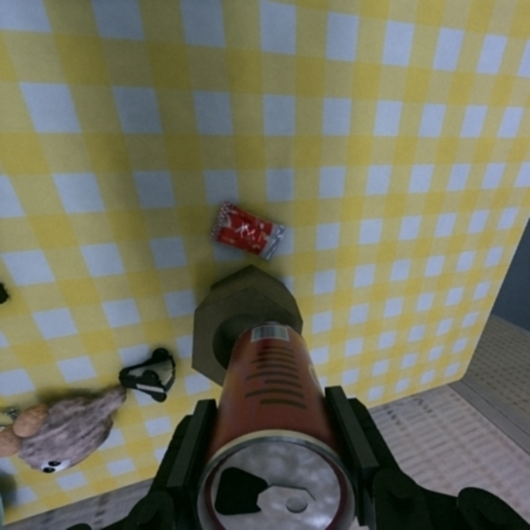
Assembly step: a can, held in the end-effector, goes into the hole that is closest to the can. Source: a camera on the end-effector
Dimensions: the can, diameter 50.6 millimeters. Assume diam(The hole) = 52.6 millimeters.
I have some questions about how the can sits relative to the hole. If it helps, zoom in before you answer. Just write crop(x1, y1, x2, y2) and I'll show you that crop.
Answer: crop(60, 200, 390, 530)
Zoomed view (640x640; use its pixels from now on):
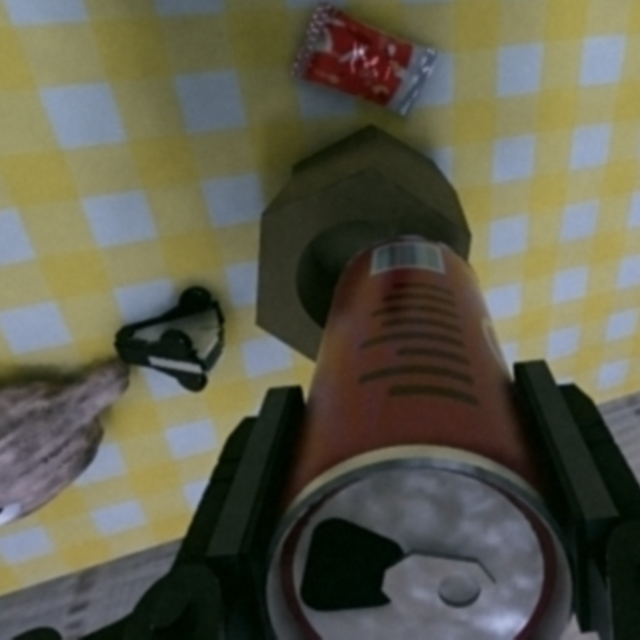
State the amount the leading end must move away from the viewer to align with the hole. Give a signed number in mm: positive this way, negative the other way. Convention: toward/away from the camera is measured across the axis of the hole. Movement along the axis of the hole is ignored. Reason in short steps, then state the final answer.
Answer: Leading end at (408, 302), hole at (361, 282)
Gap along the axis ≈ 25.8 mm
Pushed straight in, it lands at (407, 266)
Its miss has a component of 19.9 px toward the viewer
Scale that way ≈ 2.32 px/mm
Offset = 19.9 / 2.32 = 8.6 mm
Answer: 8.6
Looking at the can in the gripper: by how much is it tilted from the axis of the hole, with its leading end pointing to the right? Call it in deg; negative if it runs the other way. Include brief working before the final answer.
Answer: Leading end at (408, 302)
50 mm back along its center line: (412, 418)
If it were straight, that would be at (410, 421)
The difference has a component of 2.1 px to the right
At about 4.25 px/mm, that's 2.1 / 4.25 = 0.5 mm
Its tail end leans asin(0.5 / 50) = 1° that way, so its leading end points to the left
Answer: -1
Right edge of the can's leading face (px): (480, 308)
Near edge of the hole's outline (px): (365, 220)
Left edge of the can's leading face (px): (335, 296)
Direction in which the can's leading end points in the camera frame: [0.00, -0.17, 0.99]
